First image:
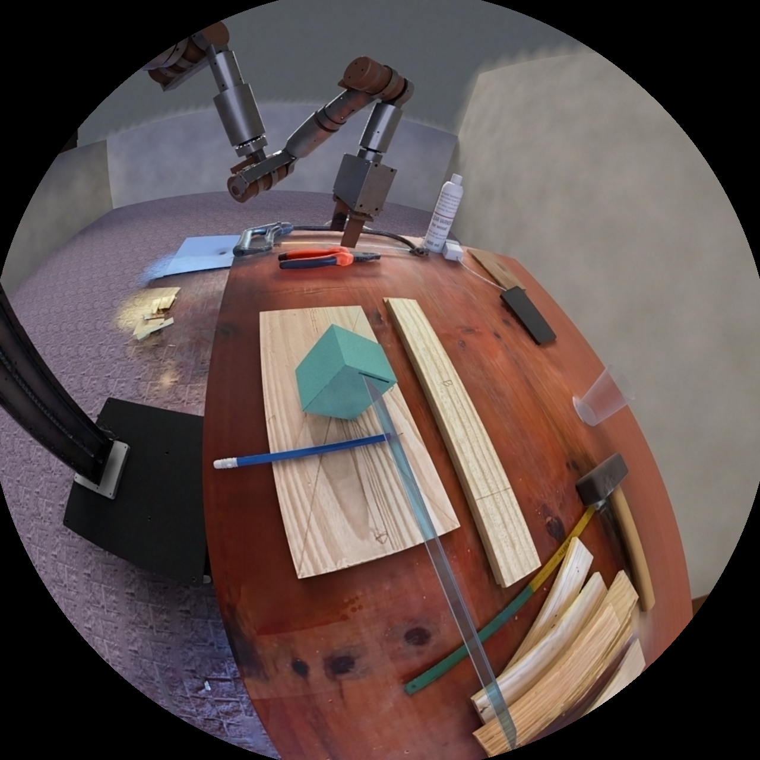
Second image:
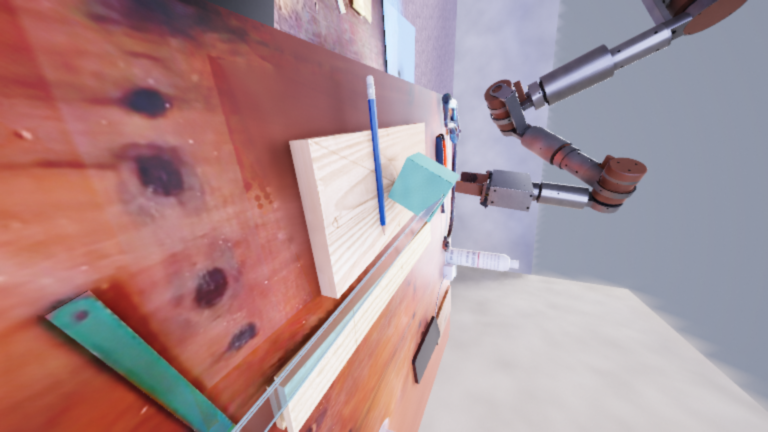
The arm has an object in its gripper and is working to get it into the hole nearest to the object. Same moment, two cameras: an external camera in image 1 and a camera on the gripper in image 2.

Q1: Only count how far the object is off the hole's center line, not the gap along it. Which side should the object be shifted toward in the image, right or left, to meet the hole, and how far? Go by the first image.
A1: Right, 3.9 mm

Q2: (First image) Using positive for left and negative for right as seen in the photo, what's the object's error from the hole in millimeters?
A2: +3.9 mm

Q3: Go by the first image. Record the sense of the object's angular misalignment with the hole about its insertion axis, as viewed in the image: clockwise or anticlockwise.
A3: clockwise

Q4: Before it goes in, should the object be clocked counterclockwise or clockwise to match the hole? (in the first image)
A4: counterclockwise

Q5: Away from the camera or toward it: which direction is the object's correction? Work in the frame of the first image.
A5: Toward the camera.

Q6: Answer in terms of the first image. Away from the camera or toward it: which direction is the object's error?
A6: Away from the camera.
